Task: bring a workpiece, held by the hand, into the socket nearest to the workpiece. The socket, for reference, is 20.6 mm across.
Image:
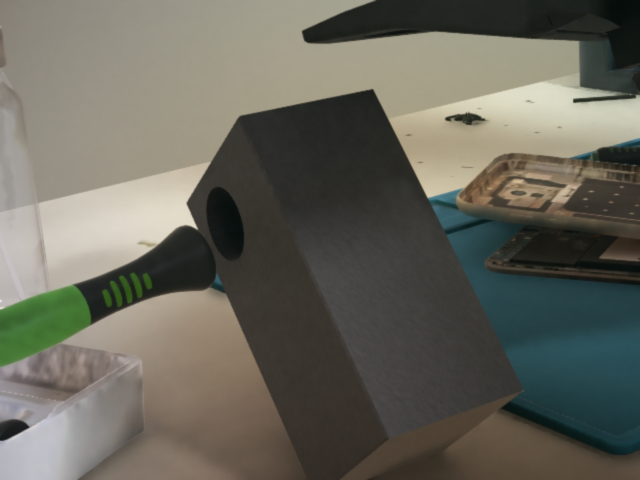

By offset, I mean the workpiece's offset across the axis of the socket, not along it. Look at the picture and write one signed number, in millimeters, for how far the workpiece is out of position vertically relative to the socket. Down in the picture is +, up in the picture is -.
+6 mm
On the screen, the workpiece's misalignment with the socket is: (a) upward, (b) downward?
(b) downward
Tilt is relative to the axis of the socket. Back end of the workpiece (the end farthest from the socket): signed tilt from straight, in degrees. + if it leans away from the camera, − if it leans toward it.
-2°
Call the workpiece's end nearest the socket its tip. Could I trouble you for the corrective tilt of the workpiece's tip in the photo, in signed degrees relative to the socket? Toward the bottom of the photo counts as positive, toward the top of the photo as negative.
+8°
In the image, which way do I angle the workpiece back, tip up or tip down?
Tip down
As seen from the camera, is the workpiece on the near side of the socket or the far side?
near
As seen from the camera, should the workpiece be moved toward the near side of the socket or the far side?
far
